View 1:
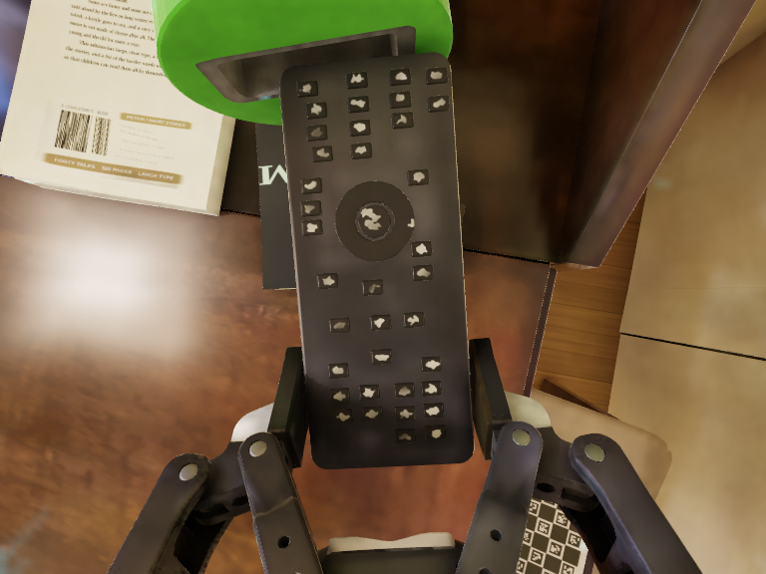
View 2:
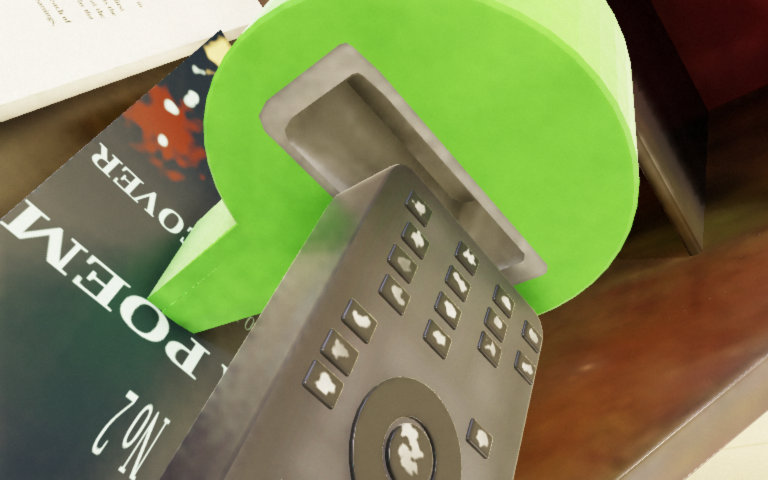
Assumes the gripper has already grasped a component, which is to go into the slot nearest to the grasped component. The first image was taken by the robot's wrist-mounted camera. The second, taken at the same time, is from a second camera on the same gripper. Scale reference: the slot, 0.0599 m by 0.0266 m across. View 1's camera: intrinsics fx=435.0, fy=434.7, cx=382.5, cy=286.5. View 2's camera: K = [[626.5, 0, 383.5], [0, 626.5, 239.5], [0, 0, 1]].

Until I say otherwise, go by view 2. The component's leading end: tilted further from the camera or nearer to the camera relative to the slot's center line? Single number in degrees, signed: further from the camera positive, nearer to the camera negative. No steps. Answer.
-1
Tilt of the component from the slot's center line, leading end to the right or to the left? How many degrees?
right, 6°
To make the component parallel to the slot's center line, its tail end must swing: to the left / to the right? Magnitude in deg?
right, 6°
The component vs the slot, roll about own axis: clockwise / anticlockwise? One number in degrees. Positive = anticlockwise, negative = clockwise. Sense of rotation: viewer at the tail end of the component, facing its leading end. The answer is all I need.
1
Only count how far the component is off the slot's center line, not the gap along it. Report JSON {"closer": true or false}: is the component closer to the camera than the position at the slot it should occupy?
{"closer": false}
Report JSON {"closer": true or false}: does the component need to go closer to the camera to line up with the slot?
{"closer": true}
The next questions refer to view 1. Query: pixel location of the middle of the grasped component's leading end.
[365, 71]
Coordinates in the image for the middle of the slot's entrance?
[313, 69]
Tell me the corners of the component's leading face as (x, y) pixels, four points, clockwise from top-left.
[282, 65], [443, 48], [438, 77], [299, 91]
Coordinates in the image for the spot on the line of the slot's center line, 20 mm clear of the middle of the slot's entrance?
[320, 125]
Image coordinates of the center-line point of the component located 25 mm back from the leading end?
[370, 143]
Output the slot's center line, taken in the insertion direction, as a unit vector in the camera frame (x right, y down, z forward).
[-0.14, -0.99, 0.02]
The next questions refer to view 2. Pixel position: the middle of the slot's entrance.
[406, 196]
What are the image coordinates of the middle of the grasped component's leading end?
[442, 257]
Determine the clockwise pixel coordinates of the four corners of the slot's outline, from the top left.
[275, 129], [360, 68], [529, 259], [441, 292]
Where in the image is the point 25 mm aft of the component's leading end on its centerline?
[411, 338]
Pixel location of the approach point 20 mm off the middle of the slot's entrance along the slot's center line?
[386, 259]
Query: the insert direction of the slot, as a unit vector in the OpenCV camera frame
[0.23, -0.69, 0.68]
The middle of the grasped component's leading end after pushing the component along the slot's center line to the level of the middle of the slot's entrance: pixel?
[444, 250]
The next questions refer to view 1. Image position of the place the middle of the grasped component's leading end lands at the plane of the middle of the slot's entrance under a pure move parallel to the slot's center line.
[364, 65]
